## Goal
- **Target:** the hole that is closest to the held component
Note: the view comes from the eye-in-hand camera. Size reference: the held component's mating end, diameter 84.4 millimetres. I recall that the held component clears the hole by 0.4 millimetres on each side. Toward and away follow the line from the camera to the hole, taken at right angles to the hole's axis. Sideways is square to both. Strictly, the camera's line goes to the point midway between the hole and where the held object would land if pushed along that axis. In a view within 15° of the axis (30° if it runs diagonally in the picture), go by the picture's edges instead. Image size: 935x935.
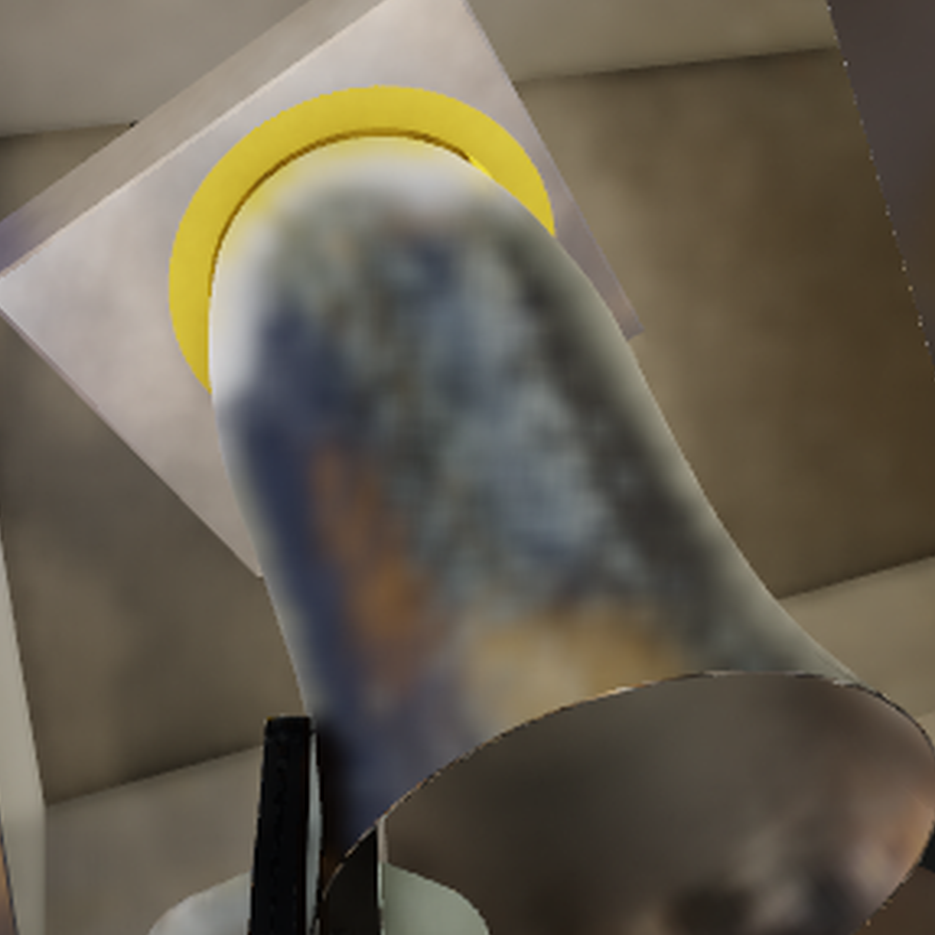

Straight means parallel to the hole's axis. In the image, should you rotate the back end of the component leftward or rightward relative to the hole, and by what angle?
Rightward, 3°
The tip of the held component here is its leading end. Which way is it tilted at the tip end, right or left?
right
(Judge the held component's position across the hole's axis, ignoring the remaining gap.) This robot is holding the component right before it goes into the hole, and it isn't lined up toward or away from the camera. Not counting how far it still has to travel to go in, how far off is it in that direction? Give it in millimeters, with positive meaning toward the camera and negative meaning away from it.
+7.6 mm
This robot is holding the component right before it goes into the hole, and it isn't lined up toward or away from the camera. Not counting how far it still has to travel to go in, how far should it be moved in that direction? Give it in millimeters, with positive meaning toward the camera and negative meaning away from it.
-7.6 mm
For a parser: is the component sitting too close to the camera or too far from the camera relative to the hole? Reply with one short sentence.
It is too close to the camera.
